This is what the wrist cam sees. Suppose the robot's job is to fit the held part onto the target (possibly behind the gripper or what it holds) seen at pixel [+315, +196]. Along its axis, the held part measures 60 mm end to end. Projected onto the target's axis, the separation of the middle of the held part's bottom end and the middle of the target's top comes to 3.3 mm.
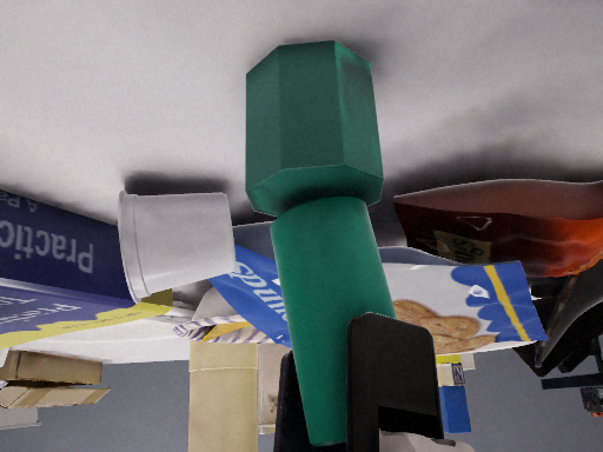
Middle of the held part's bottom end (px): [317, 216]
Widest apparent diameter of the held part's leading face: 99 px
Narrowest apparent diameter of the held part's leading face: 36 px
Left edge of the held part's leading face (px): [269, 228]
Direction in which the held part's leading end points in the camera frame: [-0.23, -0.91, 0.34]
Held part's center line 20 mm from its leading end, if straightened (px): [321, 282]
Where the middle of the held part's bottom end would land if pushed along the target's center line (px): [316, 206]
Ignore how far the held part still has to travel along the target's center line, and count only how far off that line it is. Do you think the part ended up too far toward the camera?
No
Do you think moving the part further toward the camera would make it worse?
No
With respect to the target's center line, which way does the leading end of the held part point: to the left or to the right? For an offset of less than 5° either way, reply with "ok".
Left
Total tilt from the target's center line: 11°
